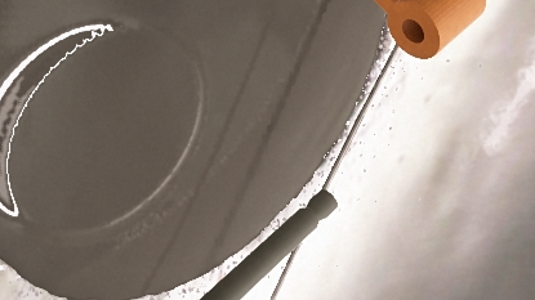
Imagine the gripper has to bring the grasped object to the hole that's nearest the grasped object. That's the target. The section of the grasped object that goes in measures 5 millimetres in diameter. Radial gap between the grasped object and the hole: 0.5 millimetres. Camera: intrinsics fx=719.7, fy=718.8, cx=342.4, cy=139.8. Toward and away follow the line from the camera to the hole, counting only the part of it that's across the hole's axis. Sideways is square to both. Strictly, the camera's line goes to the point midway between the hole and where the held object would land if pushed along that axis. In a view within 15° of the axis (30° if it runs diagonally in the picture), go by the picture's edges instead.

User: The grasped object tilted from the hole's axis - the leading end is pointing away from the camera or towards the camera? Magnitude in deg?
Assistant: away, 1°
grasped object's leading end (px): (328, 199)
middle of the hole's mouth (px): (413, 31)
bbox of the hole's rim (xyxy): [402, 19, 424, 43]
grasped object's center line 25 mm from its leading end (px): (236, 284)
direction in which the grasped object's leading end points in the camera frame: [0.64, -0.56, 0.52]
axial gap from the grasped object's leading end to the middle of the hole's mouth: 40.1 mm
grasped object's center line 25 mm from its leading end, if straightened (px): (236, 284)
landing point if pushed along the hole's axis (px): (445, 90)
